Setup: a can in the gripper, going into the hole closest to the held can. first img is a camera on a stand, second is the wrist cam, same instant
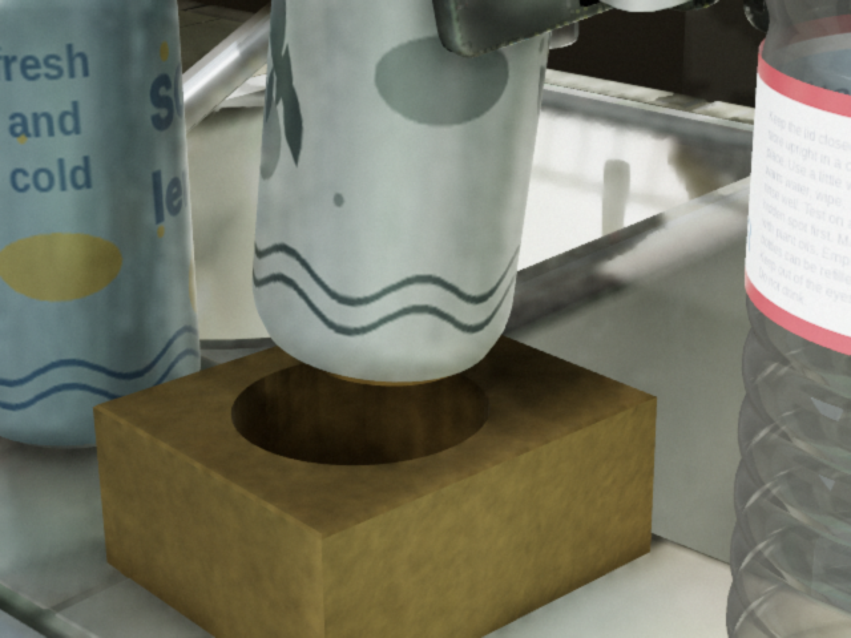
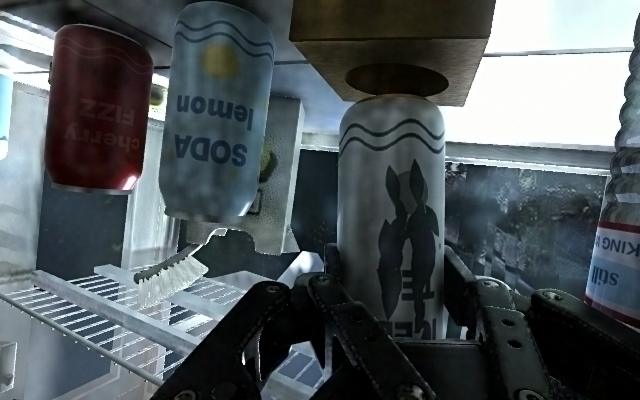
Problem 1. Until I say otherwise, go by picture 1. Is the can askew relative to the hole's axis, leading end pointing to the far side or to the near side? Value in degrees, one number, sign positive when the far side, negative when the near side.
4
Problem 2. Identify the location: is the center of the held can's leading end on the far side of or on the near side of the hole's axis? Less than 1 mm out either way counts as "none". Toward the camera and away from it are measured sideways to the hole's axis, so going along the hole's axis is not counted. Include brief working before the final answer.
Picture 1: leading end at (376, 341), hole at (360, 407)
Picture 2: leading end at (390, 107), hole at (394, 83)
Let g be the gap along the axis, d the offset away from picture 1's camera, and s the offset to the right in picture 1
s ≈ 3.5 mm
In picture 1 it looks 13.0 mm out along the axis: 0.91 g + 0.42 d = 13.0
In picture 2 it looks -0.3 mm across the axis (right is positive): -0.86 d + 0.51 s = -0.3
Solving: g = 13.2 mm, d = 2.4 mm
Answer: Far side
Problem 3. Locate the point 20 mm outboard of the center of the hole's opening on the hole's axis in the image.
(358, 314)
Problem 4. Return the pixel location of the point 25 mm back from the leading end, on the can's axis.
(389, 225)
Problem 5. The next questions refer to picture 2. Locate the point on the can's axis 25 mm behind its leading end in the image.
(389, 157)
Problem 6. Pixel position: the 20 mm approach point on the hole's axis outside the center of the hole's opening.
(389, 122)
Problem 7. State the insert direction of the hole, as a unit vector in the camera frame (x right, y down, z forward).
[0.13, -0.99, -0.05]
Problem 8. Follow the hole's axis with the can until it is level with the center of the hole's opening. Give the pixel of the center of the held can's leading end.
(394, 80)
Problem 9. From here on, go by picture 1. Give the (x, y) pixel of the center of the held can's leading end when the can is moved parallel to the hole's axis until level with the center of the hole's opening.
(378, 401)
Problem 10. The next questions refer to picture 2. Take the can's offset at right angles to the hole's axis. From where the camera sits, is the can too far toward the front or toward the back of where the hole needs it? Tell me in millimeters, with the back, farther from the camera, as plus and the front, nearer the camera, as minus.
-4.3 mm
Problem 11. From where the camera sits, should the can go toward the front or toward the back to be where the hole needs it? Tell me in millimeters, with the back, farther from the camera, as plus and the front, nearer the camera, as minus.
+4.3 mm
